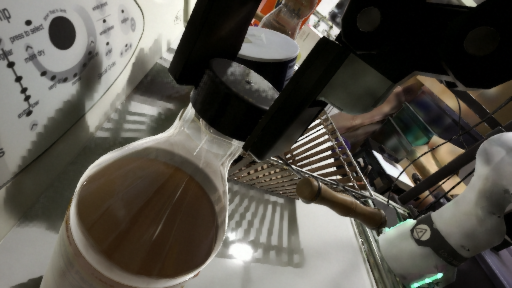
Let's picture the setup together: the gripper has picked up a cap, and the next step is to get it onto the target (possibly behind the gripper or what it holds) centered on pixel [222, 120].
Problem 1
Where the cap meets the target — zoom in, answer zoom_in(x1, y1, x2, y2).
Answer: zoom_in(170, 30, 320, 180)
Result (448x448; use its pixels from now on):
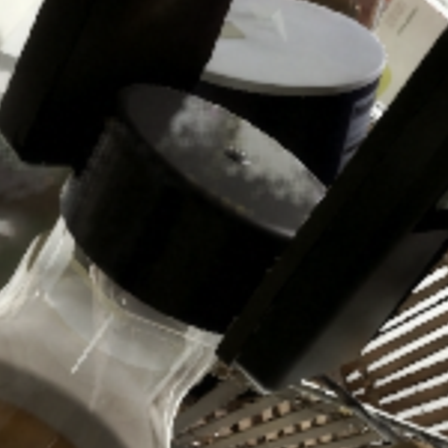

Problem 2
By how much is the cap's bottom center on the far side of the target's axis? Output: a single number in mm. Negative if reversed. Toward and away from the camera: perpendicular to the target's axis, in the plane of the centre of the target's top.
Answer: 1.7

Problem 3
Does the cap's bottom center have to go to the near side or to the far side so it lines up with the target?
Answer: Near side

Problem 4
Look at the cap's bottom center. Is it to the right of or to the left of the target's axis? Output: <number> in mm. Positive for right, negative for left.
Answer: 1.2

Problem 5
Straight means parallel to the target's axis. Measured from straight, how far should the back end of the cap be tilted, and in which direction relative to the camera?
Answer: 2.1°, toward the camera

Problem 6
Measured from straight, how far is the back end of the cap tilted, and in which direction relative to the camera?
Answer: 2.1°, away from the camera

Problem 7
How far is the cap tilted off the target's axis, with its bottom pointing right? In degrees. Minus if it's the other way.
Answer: 4.2
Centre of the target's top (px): (155, 269)
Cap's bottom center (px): (181, 251)
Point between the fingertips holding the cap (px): (170, 256)
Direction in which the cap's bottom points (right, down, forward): [-0.51, 0.71, 0.49]
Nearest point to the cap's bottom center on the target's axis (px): (168, 250)
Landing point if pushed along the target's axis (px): (168, 269)
